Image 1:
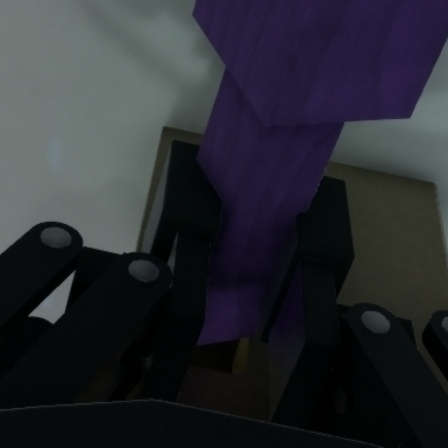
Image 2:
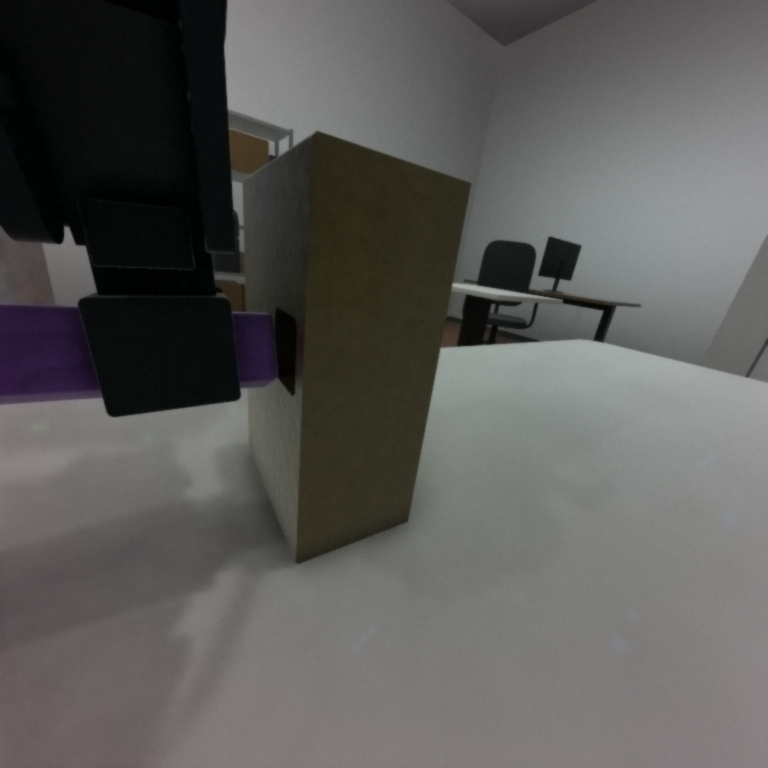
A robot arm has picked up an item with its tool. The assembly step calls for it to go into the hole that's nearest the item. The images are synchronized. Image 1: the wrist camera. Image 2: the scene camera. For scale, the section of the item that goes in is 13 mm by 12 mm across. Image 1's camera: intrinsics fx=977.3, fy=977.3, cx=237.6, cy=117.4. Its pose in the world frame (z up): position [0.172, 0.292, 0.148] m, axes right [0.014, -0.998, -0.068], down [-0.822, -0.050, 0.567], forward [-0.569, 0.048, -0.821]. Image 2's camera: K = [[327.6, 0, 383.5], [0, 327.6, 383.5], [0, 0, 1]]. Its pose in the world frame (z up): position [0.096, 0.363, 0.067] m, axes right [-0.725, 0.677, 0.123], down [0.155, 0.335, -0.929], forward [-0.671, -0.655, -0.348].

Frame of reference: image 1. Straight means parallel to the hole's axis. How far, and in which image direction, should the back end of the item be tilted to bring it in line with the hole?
4° to the left

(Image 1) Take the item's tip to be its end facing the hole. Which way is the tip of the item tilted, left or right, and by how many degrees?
Left, 4 degrees

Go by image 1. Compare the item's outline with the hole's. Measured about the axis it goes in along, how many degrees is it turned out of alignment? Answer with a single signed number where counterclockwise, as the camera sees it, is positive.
+28 degrees

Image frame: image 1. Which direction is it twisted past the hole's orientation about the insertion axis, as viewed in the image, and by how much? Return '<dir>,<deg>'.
counterclockwise,28
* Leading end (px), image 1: (204, 311)
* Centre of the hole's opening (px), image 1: (200, 325)
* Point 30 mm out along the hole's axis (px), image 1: (243, 169)
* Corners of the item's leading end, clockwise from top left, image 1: (151, 283), (223, 274), (258, 339), (183, 352)
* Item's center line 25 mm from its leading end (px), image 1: (251, 184)
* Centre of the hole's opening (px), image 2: (284, 350)
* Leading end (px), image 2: (271, 352)
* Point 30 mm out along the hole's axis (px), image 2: (93, 356)
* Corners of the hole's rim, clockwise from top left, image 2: (275, 305), (297, 319), (294, 399), (274, 374)
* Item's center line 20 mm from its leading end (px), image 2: (151, 354)
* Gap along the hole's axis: 2.7 mm
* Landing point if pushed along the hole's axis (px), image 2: (284, 351)
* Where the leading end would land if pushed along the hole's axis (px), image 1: (201, 323)

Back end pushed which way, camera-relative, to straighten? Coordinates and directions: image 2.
Toward the camera.

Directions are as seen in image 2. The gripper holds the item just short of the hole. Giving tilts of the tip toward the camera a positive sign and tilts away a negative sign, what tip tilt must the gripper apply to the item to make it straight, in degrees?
-4°
